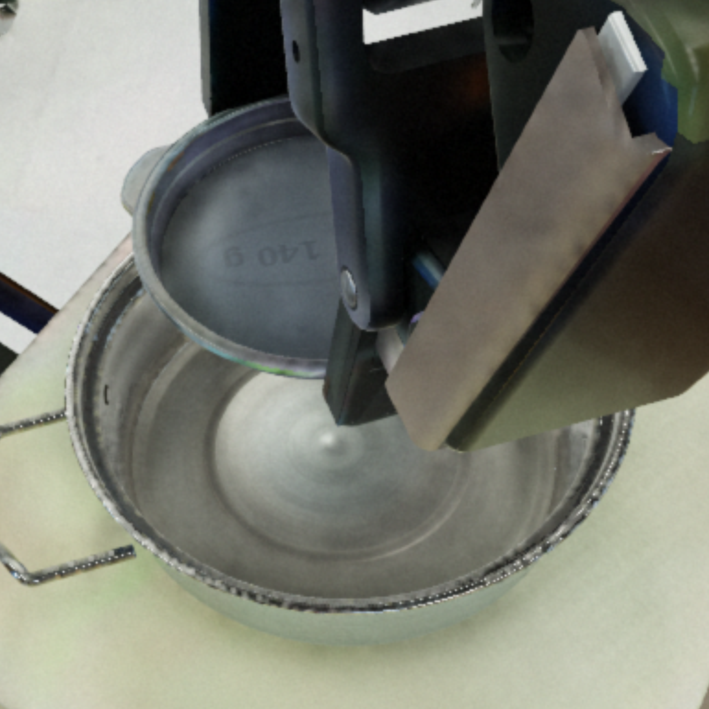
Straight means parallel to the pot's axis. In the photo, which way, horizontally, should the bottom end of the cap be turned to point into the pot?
Right

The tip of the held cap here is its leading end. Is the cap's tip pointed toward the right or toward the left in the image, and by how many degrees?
Toward the left, 3°

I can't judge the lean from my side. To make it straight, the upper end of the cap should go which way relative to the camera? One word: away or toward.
away

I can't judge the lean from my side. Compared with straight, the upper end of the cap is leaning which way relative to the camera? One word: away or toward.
toward

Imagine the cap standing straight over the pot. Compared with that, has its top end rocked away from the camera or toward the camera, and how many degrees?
Toward the camera, 4 degrees.

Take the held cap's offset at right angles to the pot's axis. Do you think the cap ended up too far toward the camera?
No

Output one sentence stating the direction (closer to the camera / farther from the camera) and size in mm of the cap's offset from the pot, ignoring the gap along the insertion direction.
The cap is 17.2 mm farther from the camera.

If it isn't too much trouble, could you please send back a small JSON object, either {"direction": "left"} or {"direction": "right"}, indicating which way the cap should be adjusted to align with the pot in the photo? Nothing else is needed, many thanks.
{"direction": "right"}

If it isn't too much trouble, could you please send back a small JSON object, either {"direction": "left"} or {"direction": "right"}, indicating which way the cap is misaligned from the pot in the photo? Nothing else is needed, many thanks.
{"direction": "left"}

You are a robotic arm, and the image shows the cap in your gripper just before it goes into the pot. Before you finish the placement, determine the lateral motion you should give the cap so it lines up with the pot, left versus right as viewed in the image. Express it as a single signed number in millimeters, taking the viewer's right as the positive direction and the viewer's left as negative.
+2.4 mm
